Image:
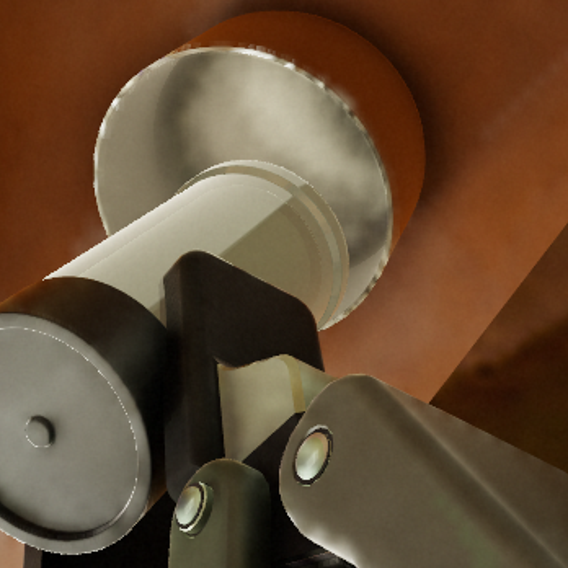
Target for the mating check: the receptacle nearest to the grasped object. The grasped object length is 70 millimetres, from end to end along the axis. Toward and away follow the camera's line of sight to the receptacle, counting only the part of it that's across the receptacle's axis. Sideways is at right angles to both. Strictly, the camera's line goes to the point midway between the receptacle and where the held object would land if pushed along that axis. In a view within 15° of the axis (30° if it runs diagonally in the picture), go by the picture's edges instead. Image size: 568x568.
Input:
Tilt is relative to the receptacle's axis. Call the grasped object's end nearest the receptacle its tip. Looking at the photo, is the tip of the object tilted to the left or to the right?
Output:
To the right.
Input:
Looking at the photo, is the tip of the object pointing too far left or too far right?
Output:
It's pointing too far right.
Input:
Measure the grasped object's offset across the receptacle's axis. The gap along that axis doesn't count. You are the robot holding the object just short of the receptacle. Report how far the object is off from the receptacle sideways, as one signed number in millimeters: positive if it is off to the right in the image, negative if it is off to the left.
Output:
+9 mm
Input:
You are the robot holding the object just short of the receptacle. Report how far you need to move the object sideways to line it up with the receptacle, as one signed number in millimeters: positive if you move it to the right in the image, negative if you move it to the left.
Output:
-9 mm
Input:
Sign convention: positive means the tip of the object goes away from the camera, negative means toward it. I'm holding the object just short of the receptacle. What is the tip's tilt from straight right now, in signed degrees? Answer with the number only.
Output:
3.6
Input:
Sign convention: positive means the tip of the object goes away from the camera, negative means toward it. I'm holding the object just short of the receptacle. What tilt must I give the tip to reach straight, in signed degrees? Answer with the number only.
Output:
-3.6
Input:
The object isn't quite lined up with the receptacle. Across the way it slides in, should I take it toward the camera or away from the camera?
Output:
toward
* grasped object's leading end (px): x=255, y=253
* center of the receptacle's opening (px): x=234, y=200
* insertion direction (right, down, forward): [0.43, -0.37, 0.82]
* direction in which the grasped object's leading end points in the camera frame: [0.47, -0.27, 0.84]
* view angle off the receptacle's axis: 31.7°
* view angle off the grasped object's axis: 29.5°
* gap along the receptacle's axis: 3 mm
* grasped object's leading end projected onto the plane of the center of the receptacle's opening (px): x=261, y=247
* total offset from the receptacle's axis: 9 mm
